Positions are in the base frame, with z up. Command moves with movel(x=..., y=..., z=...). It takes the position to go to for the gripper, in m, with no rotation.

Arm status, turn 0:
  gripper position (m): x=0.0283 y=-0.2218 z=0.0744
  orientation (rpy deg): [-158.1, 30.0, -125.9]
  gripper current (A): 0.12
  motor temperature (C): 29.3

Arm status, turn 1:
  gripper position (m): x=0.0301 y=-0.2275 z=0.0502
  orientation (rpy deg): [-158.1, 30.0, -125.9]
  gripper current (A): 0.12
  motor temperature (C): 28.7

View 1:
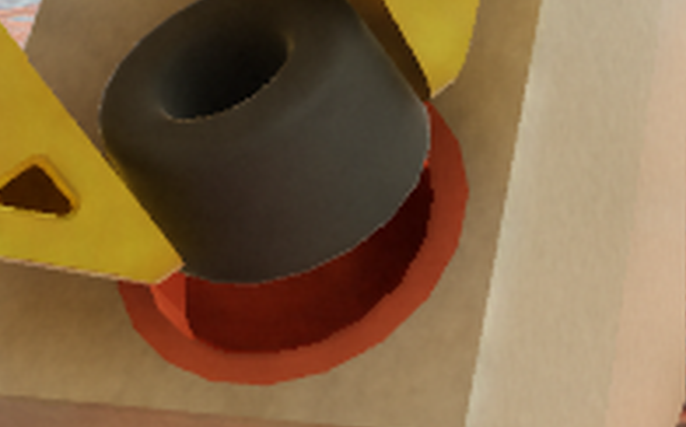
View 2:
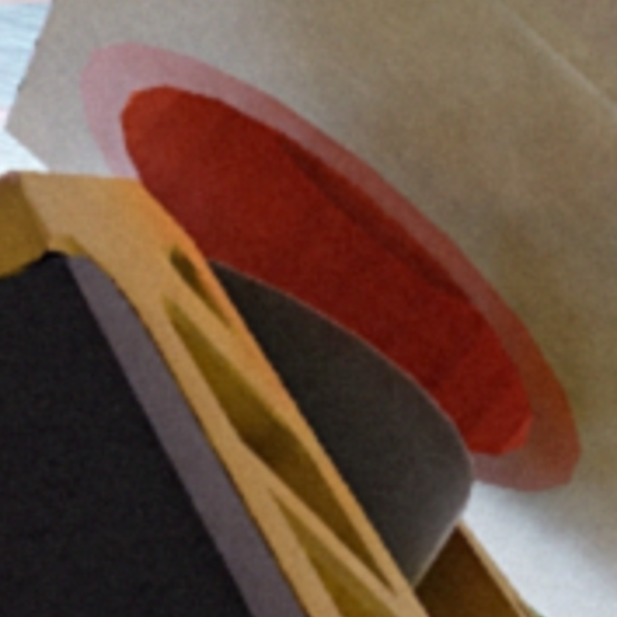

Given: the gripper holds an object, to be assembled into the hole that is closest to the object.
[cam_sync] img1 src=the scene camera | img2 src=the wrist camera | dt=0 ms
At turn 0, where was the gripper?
x=0.0283 y=-0.2218 z=0.0744
